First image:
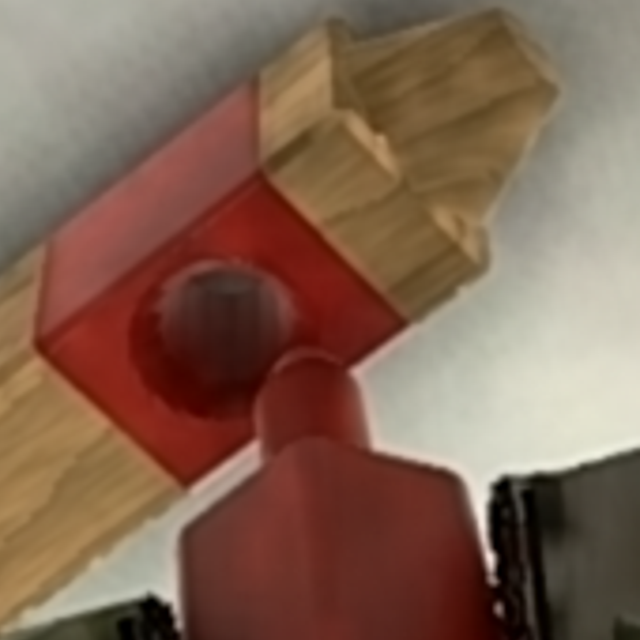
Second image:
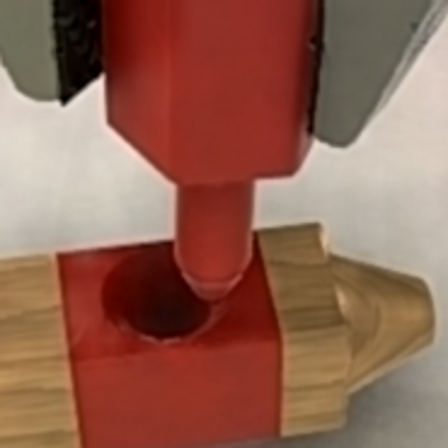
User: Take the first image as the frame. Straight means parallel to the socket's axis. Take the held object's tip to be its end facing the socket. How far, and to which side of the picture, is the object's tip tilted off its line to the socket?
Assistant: 4° to the left
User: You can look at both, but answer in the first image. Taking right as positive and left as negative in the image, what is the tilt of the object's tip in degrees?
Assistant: -4°
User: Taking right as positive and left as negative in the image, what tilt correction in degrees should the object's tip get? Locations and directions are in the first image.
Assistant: 4°
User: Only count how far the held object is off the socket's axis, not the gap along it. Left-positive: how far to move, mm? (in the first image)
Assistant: 5.1 mm
